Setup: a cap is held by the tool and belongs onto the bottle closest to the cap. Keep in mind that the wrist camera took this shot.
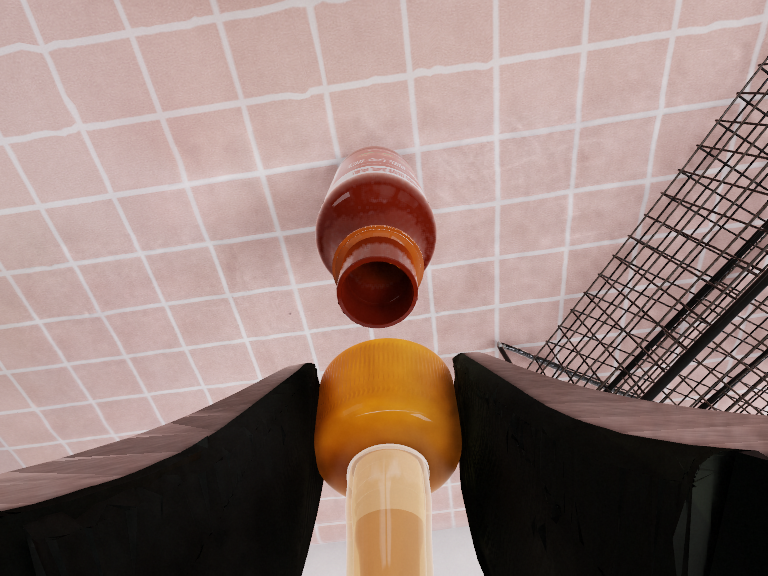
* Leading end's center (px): (386, 391)
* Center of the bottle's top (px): (377, 294)
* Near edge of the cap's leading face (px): (385, 336)
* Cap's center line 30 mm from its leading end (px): (392, 514)
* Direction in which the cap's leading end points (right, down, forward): [-0.03, -0.46, 0.89]
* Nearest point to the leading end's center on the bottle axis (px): (378, 356)
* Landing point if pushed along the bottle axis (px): (383, 324)

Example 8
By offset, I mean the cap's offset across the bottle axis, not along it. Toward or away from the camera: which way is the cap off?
Away from the camera

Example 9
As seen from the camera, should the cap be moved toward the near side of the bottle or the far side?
near

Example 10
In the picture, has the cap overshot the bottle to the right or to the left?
It has overshot to the right.

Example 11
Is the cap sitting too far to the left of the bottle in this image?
No
